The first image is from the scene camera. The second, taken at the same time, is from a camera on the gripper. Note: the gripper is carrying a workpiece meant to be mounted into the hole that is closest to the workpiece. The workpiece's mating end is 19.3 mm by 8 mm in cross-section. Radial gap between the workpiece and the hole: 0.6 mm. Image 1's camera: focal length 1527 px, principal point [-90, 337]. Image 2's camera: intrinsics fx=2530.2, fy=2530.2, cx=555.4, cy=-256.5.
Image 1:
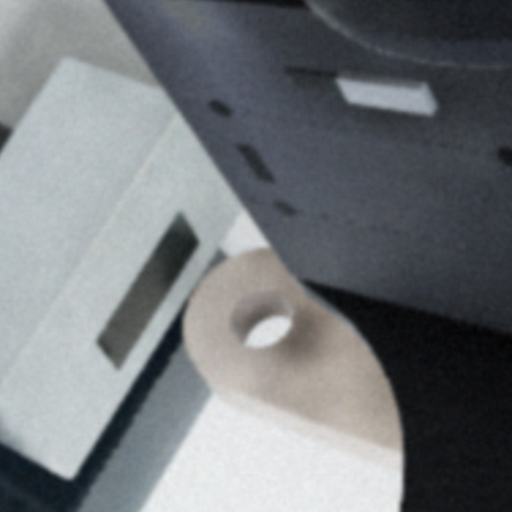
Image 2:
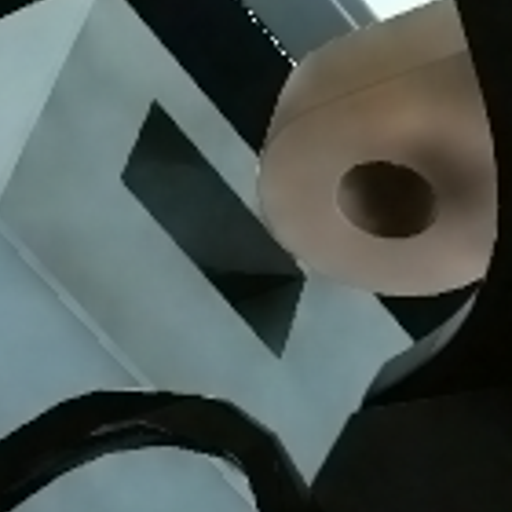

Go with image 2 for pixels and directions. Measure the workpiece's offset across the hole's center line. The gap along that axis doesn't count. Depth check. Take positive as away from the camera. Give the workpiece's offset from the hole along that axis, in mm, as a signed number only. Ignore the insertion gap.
-2.1
